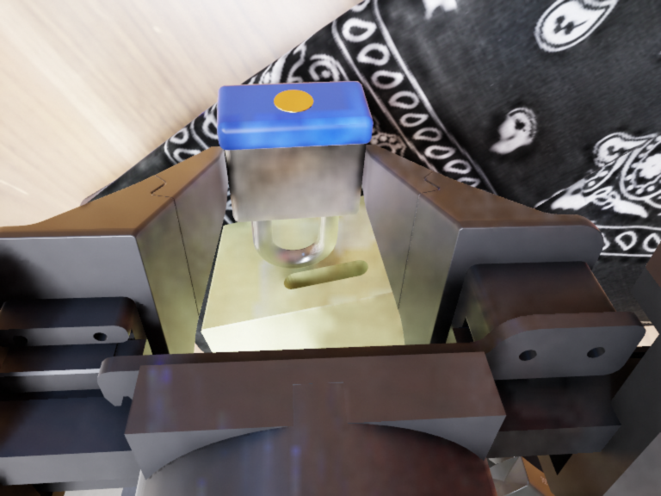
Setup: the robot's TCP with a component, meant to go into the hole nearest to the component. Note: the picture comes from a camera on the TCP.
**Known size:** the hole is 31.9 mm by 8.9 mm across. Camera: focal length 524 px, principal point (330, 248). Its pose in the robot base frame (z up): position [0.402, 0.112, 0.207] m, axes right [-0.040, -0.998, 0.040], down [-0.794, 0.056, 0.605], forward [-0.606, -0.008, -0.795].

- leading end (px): (296, 265)
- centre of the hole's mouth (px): (325, 274)
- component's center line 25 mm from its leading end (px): (295, 218)
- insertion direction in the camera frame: [0.22, 0.77, 0.60]
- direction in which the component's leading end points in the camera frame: [-0.04, 0.67, 0.74]
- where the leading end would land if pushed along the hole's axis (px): (297, 269)
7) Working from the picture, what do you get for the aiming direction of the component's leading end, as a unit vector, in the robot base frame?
[-0.98, 0.07, -0.19]
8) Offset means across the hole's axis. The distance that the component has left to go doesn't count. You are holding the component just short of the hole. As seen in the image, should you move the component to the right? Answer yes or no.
Yes
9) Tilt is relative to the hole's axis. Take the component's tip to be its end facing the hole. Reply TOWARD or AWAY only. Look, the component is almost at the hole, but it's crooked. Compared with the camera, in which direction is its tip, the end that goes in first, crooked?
AWAY
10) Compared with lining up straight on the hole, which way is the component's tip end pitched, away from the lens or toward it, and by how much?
Away from the lens, 13.9°
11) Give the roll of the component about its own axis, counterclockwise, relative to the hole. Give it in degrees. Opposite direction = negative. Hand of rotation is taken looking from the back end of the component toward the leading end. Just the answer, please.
3.9
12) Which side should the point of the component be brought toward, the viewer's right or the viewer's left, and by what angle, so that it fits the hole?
The viewer's right, 12.1°
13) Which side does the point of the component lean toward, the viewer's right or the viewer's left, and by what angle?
The viewer's left, 12.1°
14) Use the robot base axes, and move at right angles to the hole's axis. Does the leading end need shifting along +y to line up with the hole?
no
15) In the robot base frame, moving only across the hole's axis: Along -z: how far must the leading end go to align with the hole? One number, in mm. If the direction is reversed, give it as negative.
-6.2
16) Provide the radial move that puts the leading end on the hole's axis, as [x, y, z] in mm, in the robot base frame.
[2.0, -10.5, 6.2]
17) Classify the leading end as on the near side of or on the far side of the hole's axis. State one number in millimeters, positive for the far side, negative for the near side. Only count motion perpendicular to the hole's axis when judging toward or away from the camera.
8.1
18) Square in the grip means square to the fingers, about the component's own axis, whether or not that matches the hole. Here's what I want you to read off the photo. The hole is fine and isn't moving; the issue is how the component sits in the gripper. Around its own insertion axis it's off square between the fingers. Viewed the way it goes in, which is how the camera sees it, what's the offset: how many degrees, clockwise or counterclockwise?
3.5 degrees counterclockwise
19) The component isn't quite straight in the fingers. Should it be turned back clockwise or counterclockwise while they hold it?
It should be turned back clockwise, 3.5 degrees.
